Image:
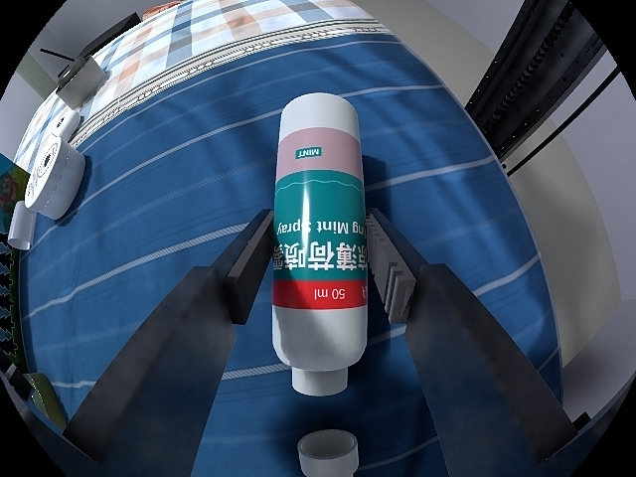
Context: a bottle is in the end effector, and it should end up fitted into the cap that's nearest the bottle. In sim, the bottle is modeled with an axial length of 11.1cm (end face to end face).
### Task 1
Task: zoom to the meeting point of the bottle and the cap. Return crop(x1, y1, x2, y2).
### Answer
crop(140, 117, 500, 477)
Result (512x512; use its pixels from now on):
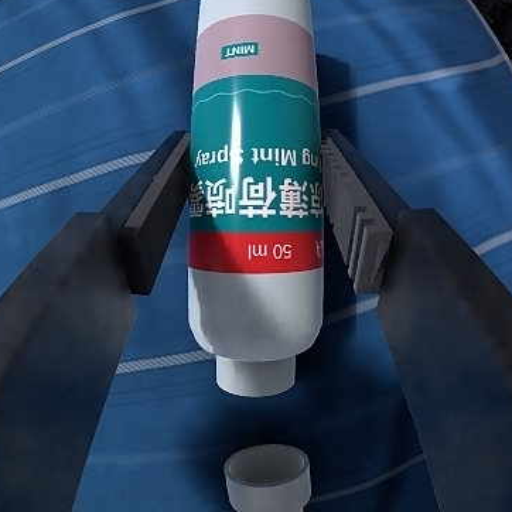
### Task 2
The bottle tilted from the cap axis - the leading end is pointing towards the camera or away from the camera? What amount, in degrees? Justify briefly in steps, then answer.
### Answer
Leading end at [255, 379]
50 mm back along its center line: [255, 193]
If it were straight, that would be at [237, 197]
The difference has a component of 3.2 px towards the camera
At about 0.73 px/mm, that's 3.2 / 0.73 = 4.4 mm
Its rear end leans asin(4.4 / 50) = 5° that way, so its leading end points away from the camera
=> away, 5°
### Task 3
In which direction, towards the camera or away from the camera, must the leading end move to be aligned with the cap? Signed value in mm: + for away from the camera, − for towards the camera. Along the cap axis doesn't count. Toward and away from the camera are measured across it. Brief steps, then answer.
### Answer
Leading end at [255, 379], cap at [266, 464]
Gap along the axis ≈ 29.9 mm
Pushed straight in, it lands at [265, 467]
Its miss has a component of 3.0 px towards the camera
Scale that way ≈ 1.76 px/mm
Offset = 3.0 / 1.76 = 1.7 mm
=> 1.7
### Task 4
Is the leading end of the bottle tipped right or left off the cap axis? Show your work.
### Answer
Leading end at [255, 379]
50 mm back along its center line: [255, 193]
If it were straight, that would be at [237, 197]
The difference has a component of 18.4 px right
At about 3.82 px/mm, that's 18.4 / 3.82 = 4.8 mm
Its rear end leans asin(4.8 / 50) = 6° that way, so its leading end points left
=> left
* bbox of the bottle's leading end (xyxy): [217, 365, 294, 396]
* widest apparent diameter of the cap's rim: 75 px
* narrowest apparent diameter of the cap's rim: 37 px
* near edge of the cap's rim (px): [268, 484]
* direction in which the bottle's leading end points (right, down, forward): [0.00, 0.99, -0.17]
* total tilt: 8°
